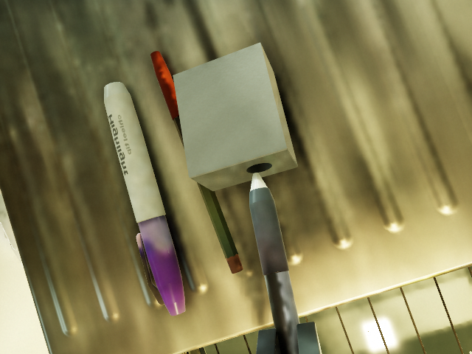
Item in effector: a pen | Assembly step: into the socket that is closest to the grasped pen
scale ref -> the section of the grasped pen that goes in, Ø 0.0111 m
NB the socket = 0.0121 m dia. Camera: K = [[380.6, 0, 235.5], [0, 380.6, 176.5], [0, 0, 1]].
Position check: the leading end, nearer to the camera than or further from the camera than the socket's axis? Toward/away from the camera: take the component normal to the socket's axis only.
Nearer
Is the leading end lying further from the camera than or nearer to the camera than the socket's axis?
Nearer
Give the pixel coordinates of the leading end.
(255, 173)
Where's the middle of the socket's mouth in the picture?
(259, 168)
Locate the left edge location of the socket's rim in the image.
(246, 170)
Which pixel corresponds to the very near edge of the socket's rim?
(258, 163)
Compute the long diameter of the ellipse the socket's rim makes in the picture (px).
26
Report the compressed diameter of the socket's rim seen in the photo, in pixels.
9
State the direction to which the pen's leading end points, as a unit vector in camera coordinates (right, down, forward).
[-0.18, -0.94, 0.30]
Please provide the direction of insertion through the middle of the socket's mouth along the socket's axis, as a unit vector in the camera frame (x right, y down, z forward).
[-0.19, -0.93, 0.32]
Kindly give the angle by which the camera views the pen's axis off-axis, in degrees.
73
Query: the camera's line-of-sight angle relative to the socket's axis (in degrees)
71
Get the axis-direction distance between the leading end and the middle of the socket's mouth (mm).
3.9
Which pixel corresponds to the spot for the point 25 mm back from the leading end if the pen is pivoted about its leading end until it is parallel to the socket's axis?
(267, 227)
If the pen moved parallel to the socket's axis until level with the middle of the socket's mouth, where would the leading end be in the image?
(253, 165)
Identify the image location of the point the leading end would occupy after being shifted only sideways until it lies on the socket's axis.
(260, 176)
